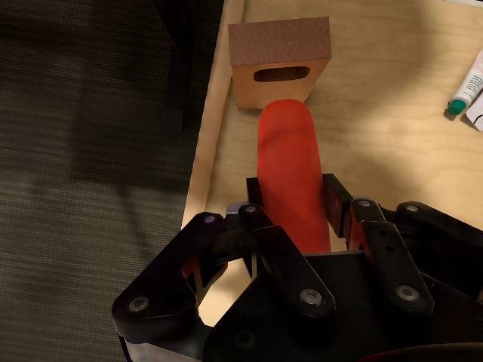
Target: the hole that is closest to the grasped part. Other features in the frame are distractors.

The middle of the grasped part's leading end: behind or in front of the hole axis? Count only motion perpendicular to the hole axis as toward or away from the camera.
in front

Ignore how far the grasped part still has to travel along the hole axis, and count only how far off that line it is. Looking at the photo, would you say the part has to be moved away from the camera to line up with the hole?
Yes

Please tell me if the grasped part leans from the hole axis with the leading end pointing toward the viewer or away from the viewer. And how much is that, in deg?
3° away

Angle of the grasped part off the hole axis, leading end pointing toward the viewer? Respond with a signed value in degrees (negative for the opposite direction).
-3
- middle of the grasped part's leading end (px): [283, 101]
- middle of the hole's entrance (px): [281, 74]
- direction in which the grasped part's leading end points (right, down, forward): [-0.06, -1.00, 0.08]
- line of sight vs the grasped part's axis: 70°

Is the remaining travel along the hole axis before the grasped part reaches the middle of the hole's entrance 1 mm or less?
no
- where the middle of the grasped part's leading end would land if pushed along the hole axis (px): [281, 72]
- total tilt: 3°
